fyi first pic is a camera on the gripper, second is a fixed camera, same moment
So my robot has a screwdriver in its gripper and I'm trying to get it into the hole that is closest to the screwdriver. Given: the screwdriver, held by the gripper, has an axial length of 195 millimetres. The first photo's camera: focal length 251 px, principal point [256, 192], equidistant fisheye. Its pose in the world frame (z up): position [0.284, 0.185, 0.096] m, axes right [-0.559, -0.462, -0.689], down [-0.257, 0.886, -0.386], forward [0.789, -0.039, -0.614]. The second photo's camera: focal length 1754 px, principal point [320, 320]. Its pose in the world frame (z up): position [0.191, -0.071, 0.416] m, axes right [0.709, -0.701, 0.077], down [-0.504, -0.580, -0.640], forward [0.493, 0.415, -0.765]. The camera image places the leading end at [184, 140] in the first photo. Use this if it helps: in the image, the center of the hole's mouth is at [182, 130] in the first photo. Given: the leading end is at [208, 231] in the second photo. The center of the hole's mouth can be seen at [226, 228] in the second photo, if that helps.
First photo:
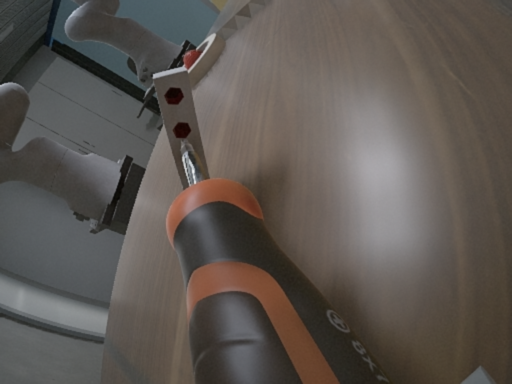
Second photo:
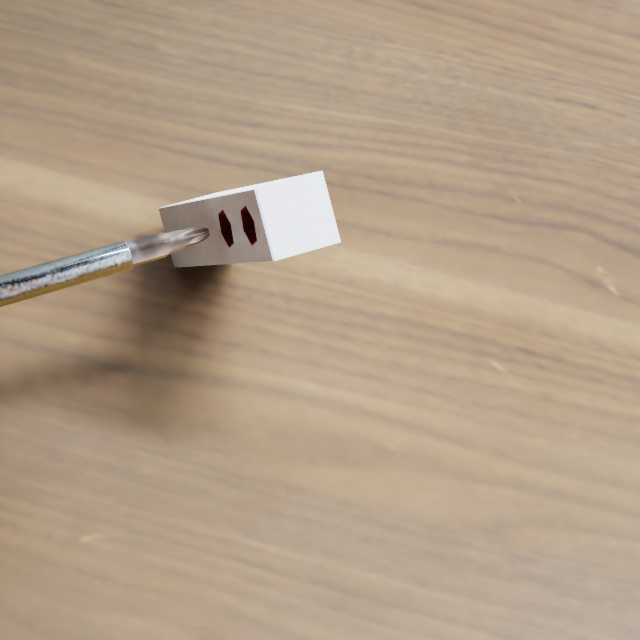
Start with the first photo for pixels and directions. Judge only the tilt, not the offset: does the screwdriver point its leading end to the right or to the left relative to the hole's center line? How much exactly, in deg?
0.6° left
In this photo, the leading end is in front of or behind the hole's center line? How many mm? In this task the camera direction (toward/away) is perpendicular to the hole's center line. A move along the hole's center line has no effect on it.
5.4 mm behind
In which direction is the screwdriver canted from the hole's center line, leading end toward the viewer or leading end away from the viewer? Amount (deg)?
1.3° away
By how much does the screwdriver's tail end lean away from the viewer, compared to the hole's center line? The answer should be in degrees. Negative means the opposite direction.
-1.3
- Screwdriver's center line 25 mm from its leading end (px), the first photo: [190, 158]
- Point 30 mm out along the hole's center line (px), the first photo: [188, 150]
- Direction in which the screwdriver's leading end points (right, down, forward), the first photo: [-0.37, -0.53, 0.76]
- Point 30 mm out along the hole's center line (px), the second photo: [125, 256]
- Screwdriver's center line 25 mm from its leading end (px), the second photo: [125, 255]
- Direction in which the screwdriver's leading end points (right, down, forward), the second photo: [0.90, -0.28, 0.34]
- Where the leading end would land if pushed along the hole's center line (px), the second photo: [220, 228]
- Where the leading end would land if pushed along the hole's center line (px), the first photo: [183, 138]
